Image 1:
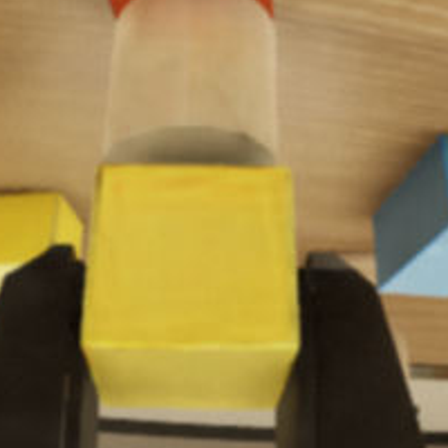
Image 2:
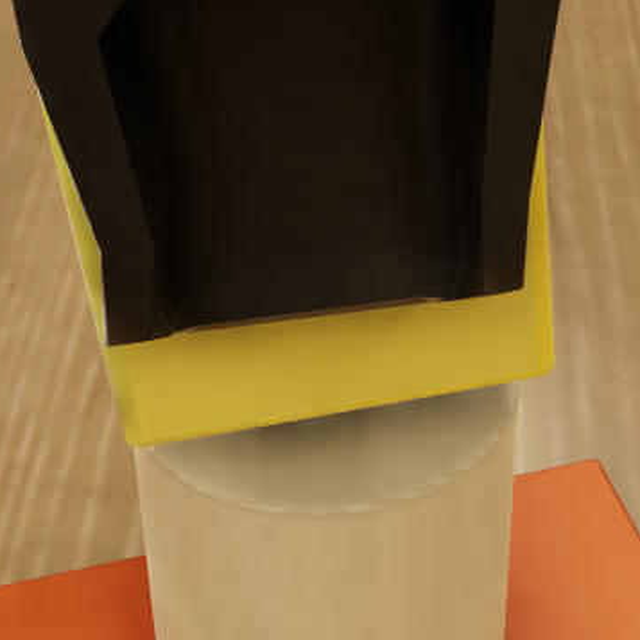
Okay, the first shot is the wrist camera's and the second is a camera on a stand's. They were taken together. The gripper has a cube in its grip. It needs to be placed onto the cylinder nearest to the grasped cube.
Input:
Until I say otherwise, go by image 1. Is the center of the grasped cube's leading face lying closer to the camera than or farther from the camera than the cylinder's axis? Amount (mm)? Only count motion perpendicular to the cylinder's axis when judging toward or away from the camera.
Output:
0.1 mm farther
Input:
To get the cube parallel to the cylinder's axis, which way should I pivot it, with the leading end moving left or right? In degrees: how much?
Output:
1 degree right
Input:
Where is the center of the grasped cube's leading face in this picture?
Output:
(192, 212)
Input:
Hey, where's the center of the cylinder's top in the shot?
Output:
(190, 172)
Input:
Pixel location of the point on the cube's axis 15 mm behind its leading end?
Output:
(191, 296)
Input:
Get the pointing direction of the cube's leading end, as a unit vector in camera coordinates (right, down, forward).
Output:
[0.03, -0.87, 0.49]
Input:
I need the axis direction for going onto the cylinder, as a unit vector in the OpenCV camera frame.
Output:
[0.05, -0.91, 0.41]
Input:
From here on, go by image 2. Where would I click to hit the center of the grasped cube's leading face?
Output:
(326, 289)
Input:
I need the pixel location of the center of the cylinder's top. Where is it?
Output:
(327, 372)
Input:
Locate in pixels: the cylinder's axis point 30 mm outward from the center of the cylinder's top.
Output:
(319, 27)
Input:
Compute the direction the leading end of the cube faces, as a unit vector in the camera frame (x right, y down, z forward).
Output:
[0.03, 0.84, 0.54]
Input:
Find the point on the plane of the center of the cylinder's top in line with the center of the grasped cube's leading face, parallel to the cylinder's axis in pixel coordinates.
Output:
(328, 367)
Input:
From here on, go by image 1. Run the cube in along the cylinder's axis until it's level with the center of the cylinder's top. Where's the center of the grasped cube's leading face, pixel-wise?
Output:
(194, 172)
